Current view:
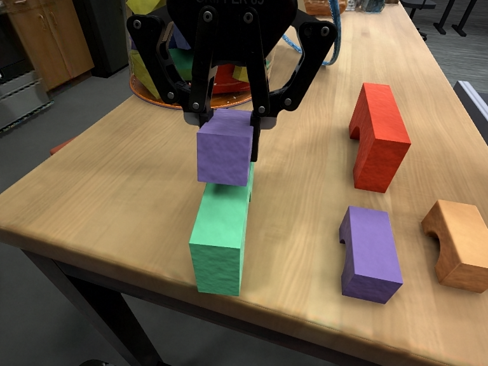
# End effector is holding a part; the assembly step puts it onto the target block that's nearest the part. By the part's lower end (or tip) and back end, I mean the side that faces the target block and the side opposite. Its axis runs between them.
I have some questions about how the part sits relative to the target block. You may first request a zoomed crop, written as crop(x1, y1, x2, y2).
crop(110, 50, 370, 310)
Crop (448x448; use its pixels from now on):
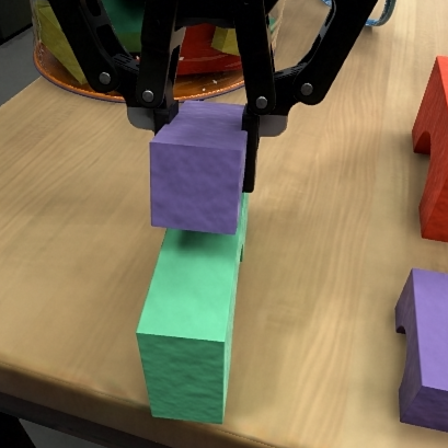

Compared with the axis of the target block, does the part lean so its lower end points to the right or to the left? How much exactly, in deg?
2.9° left

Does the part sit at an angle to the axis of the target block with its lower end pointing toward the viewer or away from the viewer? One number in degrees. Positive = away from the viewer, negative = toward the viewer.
-15.0

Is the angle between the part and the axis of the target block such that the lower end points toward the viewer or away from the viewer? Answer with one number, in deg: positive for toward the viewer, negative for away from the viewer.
15.0

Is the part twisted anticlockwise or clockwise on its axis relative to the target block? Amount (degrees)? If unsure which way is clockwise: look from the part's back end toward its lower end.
0.9° clockwise

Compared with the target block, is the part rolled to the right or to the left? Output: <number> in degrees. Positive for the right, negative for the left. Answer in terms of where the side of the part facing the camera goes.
-0.9
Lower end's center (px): (206, 195)
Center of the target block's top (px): (206, 215)
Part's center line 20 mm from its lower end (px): (207, 157)
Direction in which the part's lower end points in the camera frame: [-0.06, 0.88, 0.47]
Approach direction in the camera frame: [-0.03, 0.73, 0.69]
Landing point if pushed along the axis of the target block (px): (206, 214)
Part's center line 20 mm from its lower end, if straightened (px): (205, 162)
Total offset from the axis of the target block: 0.1 mm
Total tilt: 15.3°
